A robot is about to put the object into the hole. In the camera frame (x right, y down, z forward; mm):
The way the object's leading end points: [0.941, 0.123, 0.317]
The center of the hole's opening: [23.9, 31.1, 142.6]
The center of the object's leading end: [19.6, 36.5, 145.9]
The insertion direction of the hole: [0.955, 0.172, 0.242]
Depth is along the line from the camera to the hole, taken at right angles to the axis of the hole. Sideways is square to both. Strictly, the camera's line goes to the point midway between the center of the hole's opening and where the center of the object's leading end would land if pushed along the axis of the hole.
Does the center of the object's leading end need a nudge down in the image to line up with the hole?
no

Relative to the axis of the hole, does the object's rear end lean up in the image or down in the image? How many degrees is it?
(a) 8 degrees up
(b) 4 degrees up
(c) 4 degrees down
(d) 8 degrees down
c

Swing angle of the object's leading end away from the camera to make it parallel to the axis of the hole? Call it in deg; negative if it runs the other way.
-4

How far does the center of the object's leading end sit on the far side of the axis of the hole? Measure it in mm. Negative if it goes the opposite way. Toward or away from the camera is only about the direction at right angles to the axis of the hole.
5
